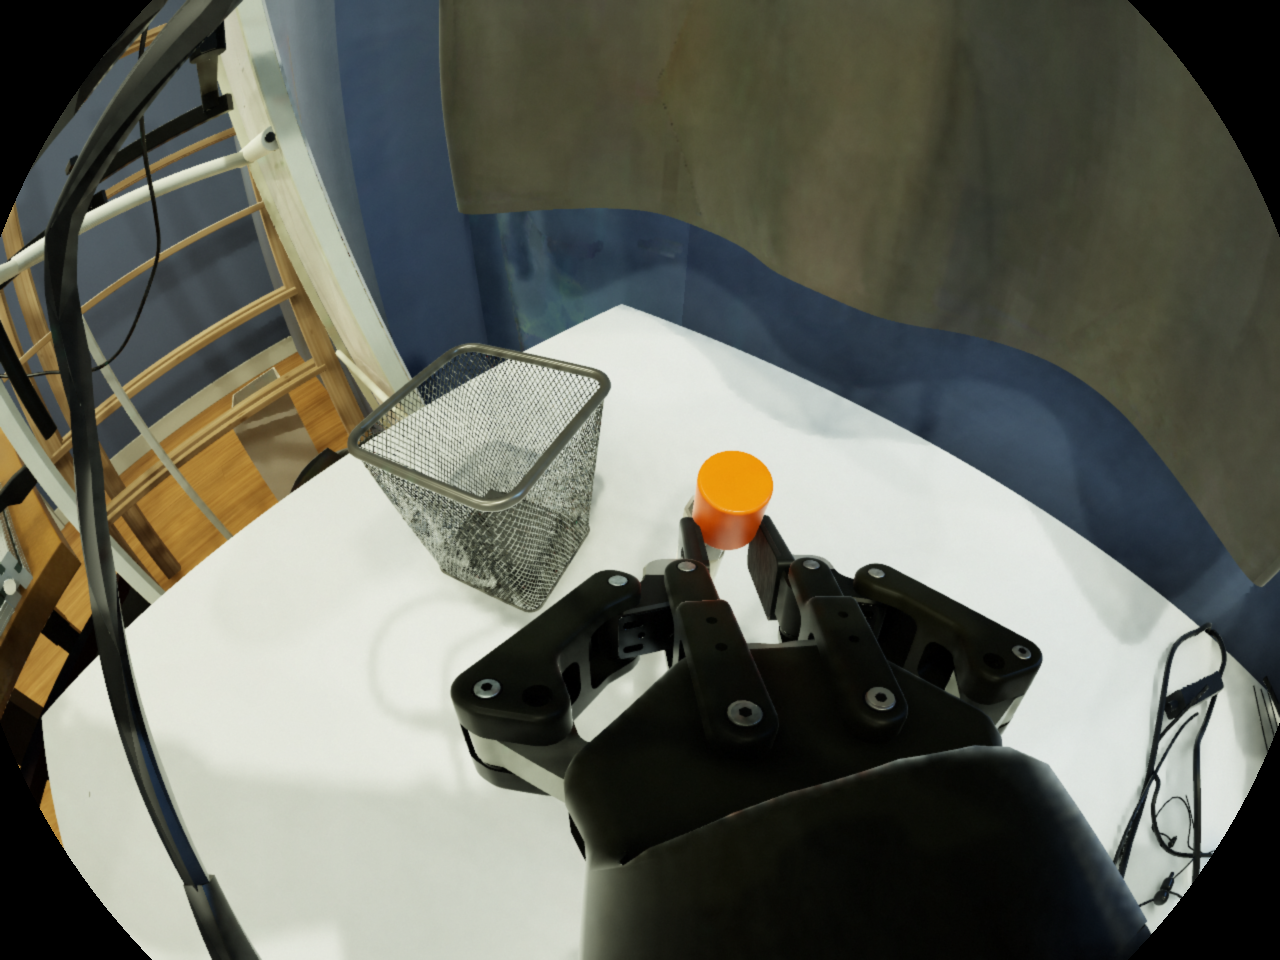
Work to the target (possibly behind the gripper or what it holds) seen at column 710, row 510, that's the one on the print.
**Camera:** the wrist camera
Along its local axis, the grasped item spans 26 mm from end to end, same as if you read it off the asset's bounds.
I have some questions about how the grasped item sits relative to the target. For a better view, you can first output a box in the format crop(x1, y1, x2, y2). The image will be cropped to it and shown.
crop(650, 450, 820, 620)
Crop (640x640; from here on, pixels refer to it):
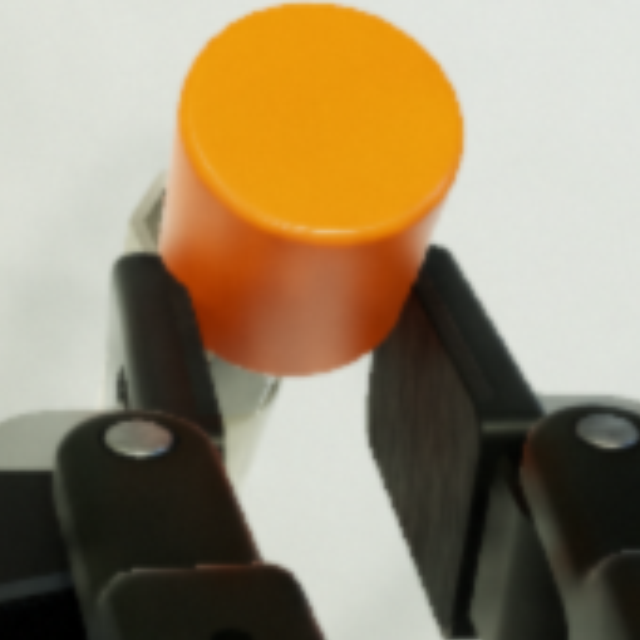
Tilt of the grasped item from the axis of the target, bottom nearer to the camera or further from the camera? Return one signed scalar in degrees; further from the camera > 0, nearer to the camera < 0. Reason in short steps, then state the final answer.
If it were straight, the grasped item would be seen about 40° from end-on
It's seen about 30° from end-on
Its top leans 40 - 30 = 10° nearer to the camera, so its bottom points further from the camera
Final answer: 10
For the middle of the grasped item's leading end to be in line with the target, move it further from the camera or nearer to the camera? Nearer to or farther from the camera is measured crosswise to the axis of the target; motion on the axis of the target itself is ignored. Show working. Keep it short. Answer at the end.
Bottom at [283, 266], target at [226, 228]
Gap along the axis ≈ 3.8 mm
Pushed straight on, it lands at [277, 290]
Its miss has a component of 48.9 px nearer to the camera
Scale that way ≈ 7.76 px/mm
Offset = 48.9 / 7.76 = 6.3 mm
Final answer: further
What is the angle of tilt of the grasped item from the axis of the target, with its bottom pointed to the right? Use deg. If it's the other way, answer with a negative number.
0
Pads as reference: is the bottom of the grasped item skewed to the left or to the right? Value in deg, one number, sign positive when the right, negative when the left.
1
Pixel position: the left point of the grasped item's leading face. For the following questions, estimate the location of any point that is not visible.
[160, 237]
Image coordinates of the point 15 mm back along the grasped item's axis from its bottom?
[305, 184]
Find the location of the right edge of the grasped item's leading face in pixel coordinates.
[407, 295]
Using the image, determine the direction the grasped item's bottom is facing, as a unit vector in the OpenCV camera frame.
[0.02, 0.55, 0.83]
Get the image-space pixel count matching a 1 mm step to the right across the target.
10.0
